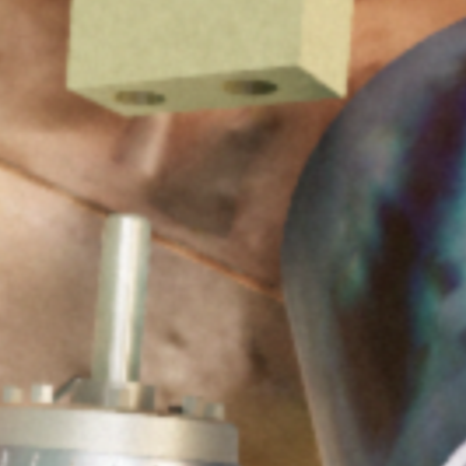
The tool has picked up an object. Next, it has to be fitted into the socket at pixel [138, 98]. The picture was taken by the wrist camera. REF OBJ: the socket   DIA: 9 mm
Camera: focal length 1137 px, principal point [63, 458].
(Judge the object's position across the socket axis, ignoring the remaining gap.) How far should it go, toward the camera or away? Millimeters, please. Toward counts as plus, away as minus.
+6.9 mm
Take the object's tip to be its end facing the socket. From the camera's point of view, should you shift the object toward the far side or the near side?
The near side
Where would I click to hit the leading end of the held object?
[128, 218]
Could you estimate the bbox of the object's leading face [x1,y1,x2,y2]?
[104, 213, 151, 224]
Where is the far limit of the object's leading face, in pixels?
[127, 223]
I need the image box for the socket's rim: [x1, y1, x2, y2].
[109, 90, 166, 105]
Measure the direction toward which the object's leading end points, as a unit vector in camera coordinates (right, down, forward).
[0.08, -1.00, 0.01]
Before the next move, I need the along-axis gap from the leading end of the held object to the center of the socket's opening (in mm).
18.3 mm
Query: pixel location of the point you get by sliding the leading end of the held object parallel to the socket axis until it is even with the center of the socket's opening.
[135, 108]
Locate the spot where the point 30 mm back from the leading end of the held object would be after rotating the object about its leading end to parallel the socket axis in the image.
[115, 396]
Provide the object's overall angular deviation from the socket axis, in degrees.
4°
